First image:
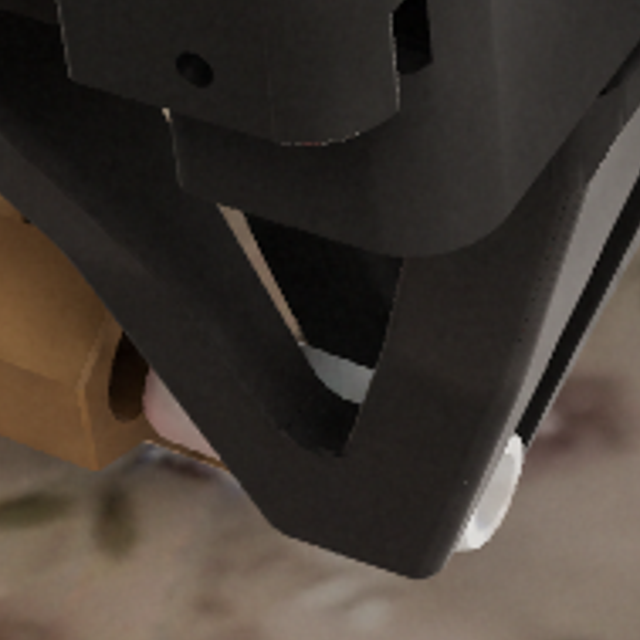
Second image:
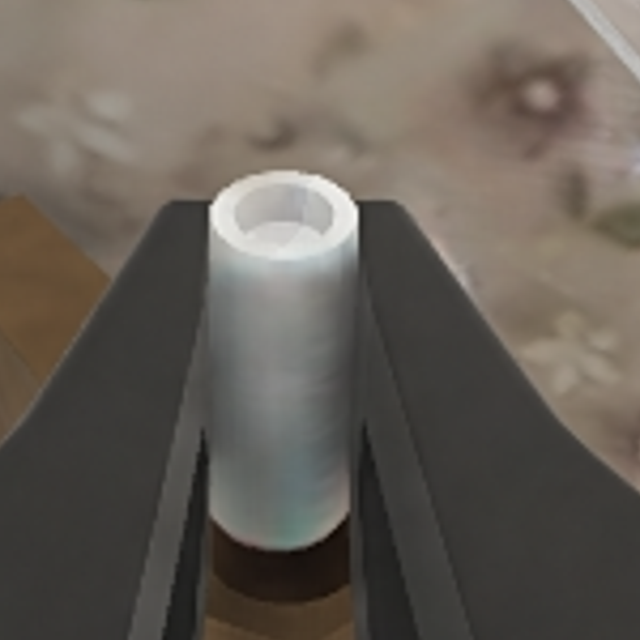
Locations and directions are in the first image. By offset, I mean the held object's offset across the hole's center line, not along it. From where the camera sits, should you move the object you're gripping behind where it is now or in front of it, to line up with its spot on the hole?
In front
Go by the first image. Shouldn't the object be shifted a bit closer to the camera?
Yes
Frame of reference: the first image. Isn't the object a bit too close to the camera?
No
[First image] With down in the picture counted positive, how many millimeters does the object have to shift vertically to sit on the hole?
-0.8 mm
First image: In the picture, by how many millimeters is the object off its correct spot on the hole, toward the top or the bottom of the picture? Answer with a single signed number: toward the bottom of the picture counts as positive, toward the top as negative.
+0.8 mm
